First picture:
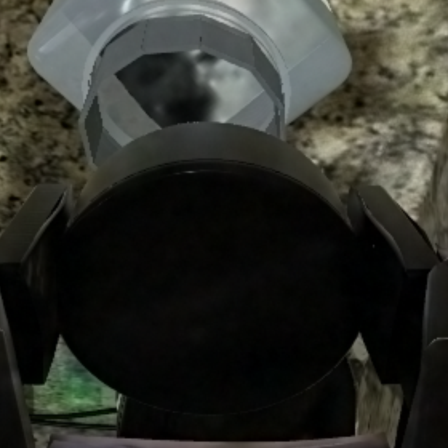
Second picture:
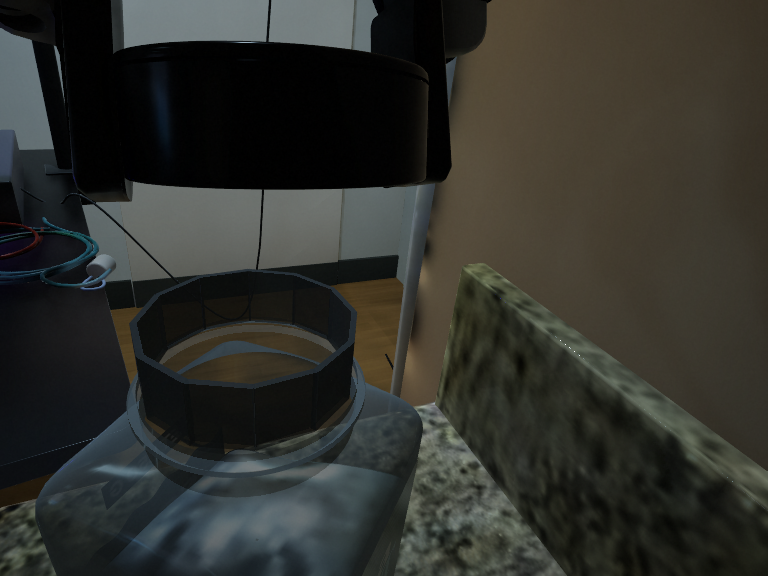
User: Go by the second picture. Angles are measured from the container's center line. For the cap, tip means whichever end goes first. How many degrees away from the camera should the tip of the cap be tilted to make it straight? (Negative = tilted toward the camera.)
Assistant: 12°

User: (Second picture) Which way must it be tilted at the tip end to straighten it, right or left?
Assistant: left

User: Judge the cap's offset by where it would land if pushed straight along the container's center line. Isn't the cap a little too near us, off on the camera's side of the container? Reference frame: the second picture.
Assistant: Yes

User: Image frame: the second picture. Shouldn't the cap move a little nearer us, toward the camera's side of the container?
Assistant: No

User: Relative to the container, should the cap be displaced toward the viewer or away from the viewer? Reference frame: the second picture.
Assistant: Away from the viewer

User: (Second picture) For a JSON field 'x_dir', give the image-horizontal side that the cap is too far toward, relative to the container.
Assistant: right

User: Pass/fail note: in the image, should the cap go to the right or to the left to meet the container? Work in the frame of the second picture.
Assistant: To the left
